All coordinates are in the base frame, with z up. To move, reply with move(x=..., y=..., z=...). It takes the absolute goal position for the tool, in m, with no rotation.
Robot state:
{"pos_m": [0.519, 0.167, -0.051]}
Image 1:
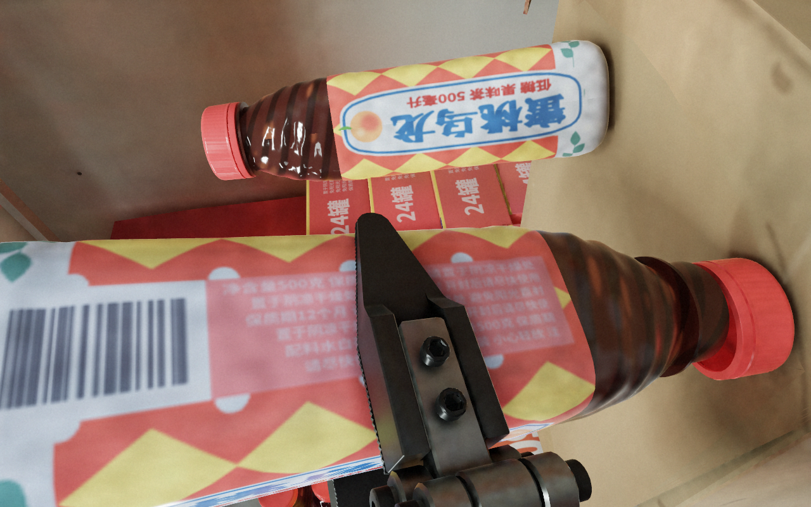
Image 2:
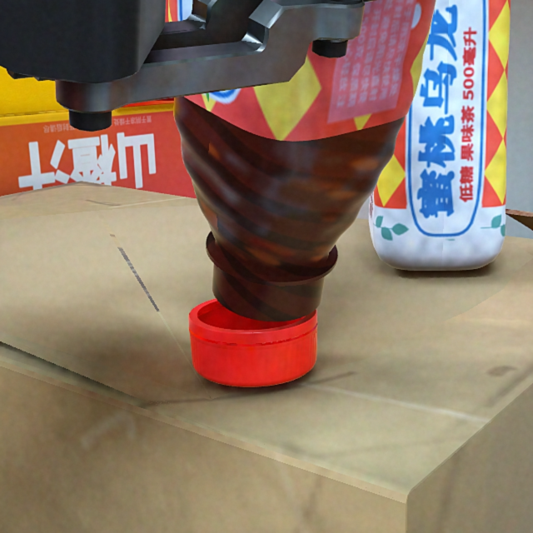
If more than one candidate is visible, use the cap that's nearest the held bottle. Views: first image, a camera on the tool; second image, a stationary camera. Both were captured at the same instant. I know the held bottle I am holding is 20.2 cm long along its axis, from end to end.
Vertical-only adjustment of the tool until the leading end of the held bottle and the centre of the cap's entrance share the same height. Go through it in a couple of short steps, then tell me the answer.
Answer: Now at [0.519, 0.167, -0.051]
Move by [0.000, 0.000, -0.007]
x: 0.519 + 0.000 = 0.519
y: 0.167 + 0.000 = 0.167
z: -0.051 - 0.007 = -0.058
Answer: move(x=0.519, y=0.167, z=-0.058)
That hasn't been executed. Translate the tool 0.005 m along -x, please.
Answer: move(x=0.514, y=0.167, z=-0.051)
